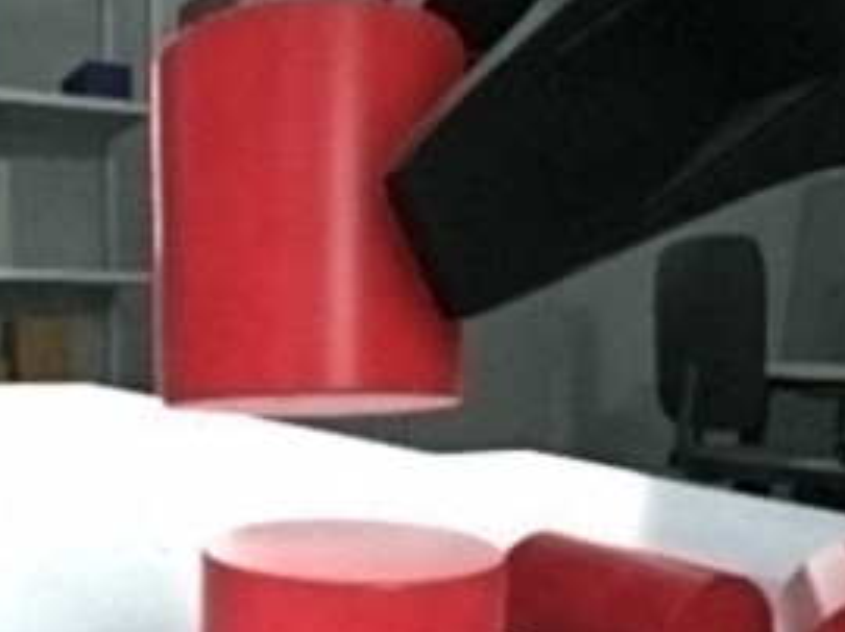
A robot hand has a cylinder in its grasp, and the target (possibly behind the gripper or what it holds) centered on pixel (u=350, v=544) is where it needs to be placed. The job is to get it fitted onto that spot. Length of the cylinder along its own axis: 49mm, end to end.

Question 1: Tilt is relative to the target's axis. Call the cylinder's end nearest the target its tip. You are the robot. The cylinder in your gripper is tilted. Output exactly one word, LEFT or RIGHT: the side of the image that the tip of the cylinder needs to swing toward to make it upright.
LEFT
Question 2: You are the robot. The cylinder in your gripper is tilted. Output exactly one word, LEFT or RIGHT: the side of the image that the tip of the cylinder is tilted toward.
RIGHT
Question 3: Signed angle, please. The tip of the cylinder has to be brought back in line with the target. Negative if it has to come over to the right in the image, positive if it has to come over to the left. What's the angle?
2°
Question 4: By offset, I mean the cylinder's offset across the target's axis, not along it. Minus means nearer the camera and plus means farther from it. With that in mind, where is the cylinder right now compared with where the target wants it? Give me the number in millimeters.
+7.6 mm
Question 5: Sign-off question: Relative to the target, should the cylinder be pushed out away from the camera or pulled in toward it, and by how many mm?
In toward the camera, 7.6 mm
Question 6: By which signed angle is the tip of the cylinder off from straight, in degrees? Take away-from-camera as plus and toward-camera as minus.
-8°
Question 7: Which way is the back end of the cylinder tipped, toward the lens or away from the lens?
Away from the lens
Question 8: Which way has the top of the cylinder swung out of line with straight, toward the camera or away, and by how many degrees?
Away from the camera, 8°
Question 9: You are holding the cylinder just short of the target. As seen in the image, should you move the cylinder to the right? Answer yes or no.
Yes
